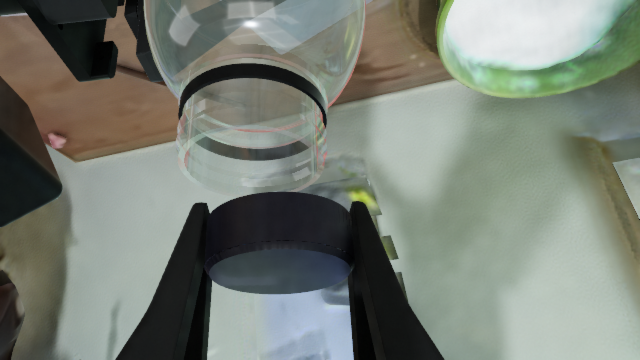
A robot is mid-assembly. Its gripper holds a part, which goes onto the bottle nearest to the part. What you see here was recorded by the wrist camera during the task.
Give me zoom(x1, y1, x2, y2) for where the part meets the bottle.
zoom(160, 70, 450, 360)
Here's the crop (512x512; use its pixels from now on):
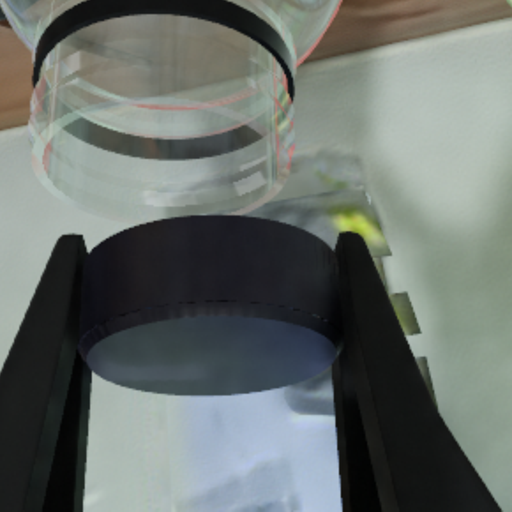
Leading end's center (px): (212, 272)
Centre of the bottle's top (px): (162, 170)
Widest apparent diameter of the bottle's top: 260 px
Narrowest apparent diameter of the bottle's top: 129 px
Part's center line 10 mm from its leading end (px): (212, 335)
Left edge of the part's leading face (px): (83, 273)
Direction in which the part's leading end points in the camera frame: [-0.05, -0.88, 0.48]
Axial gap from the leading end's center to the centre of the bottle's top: 9.6 mm
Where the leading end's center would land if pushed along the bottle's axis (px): (212, 217)

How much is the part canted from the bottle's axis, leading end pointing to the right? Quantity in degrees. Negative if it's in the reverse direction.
-1

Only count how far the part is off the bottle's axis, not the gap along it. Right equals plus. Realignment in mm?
-7.6 mm

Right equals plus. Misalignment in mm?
7.6 mm

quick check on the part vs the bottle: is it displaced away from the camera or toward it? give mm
away from the camera, 14.3 mm

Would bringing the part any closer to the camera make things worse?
No
